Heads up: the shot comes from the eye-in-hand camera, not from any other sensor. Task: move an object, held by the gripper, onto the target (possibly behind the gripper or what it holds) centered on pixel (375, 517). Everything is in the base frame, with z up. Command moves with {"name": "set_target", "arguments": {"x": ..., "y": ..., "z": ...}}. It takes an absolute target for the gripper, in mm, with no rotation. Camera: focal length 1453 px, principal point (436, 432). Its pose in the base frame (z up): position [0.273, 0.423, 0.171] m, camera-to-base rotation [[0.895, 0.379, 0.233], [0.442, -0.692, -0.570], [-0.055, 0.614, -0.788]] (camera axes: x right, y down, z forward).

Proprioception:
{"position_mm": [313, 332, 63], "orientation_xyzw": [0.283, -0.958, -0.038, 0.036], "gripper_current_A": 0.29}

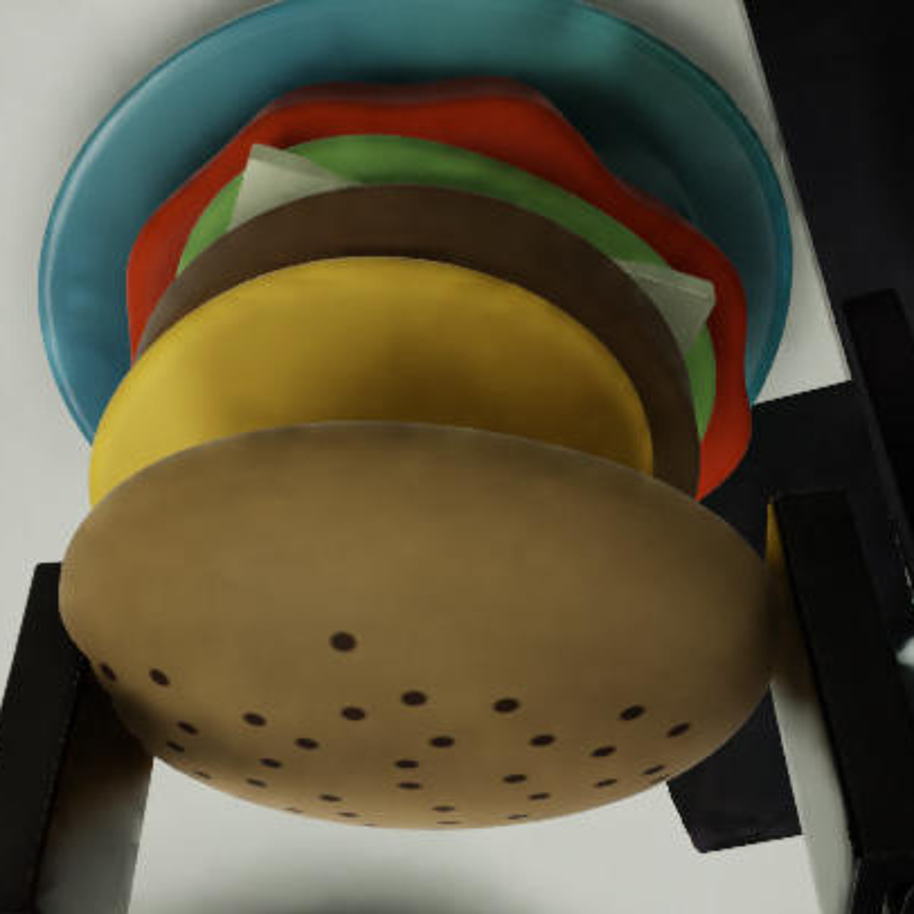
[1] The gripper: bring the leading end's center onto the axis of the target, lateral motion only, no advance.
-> {"name": "set_target", "arguments": {"x": 311, "y": 321, "z": 63}}
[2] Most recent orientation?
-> [0.283, -0.958, -0.038, 0.036]
